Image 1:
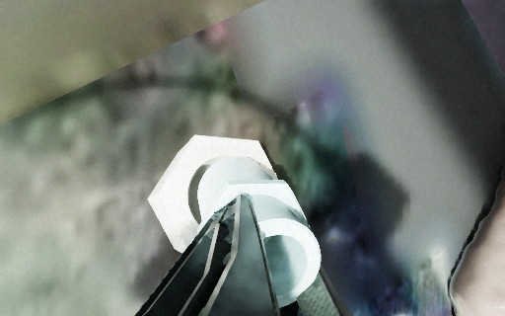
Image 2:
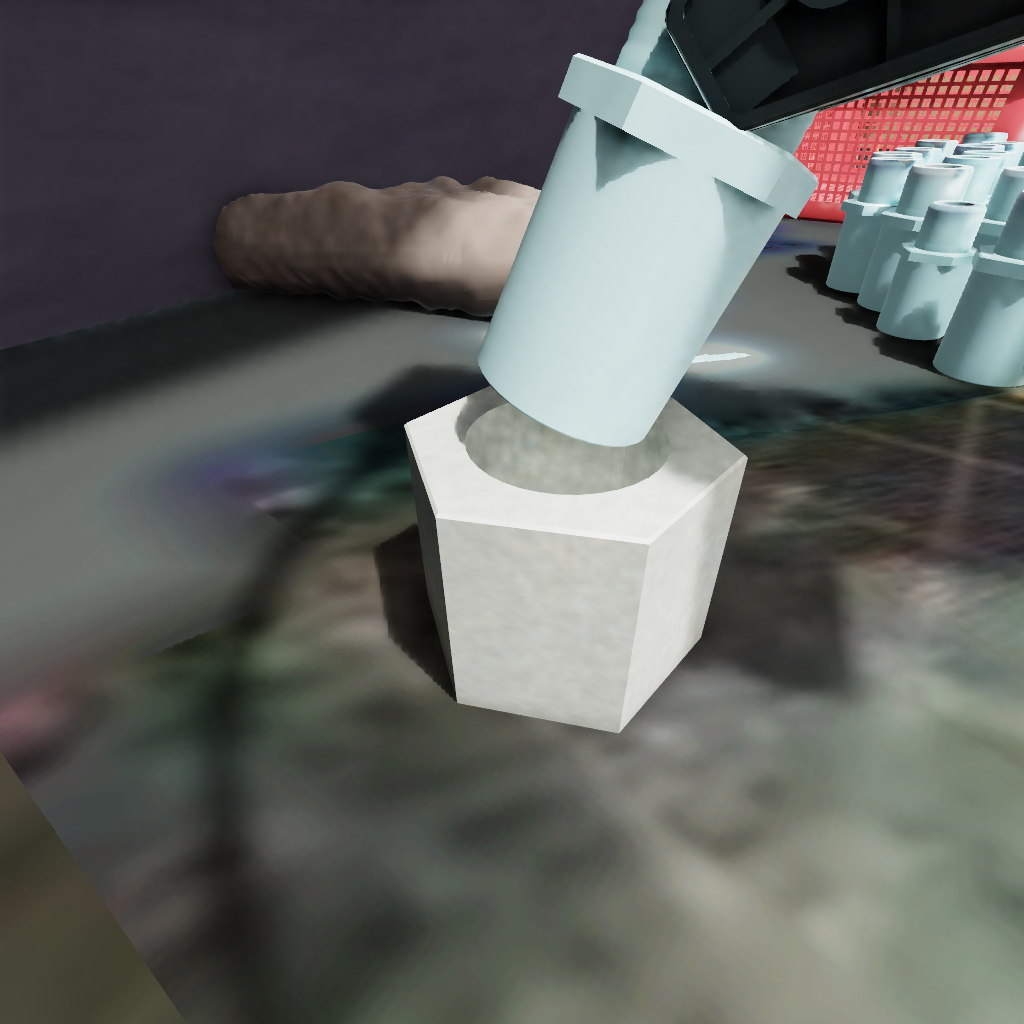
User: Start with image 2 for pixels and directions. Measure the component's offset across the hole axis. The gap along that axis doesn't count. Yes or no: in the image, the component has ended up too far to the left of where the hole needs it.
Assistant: Yes
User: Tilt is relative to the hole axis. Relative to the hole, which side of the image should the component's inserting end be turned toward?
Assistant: Right
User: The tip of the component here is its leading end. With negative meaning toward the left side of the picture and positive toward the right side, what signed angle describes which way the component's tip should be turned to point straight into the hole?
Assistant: +23.1°
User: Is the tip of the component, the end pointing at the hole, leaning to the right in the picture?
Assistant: No
